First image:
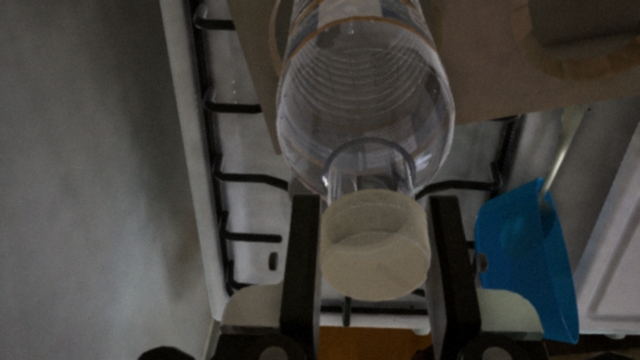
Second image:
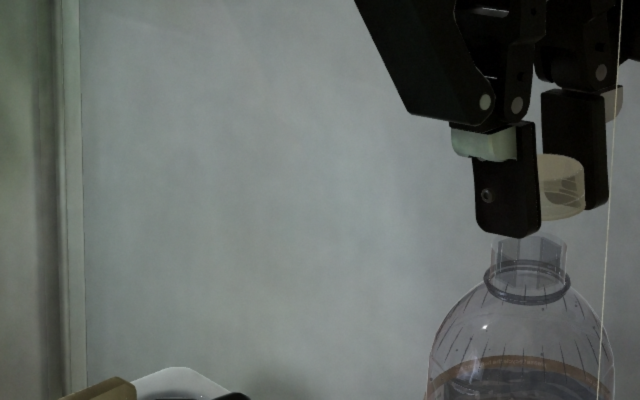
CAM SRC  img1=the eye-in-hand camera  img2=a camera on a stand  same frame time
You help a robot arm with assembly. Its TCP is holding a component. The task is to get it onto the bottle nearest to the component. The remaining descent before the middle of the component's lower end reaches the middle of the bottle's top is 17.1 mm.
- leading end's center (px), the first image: (373, 228)
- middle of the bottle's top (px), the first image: (370, 200)
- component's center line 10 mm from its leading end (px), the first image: (375, 258)
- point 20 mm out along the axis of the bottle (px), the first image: (374, 248)
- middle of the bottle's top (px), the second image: (529, 249)
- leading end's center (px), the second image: (542, 205)
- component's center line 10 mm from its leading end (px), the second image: (542, 176)
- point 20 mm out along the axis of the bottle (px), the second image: (532, 193)
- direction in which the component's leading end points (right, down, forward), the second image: [0.04, 0.94, 0.35]
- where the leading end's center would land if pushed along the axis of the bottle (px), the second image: (539, 253)
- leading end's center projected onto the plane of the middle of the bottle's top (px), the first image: (370, 188)
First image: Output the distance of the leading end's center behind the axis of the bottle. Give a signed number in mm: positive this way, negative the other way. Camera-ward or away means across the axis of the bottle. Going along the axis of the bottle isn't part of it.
-4
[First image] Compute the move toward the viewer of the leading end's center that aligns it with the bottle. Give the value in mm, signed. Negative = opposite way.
-4
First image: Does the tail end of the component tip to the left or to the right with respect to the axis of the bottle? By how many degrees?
left, 1°
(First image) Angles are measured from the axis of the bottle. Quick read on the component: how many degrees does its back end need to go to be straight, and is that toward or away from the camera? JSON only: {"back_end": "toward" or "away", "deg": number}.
{"back_end": "toward", "deg": 5}
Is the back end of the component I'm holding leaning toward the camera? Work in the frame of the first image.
No.
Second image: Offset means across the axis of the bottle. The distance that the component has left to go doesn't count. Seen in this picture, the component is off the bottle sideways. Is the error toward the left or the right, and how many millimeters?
Toward the right, 3 mm
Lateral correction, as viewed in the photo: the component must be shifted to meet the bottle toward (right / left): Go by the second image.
Left
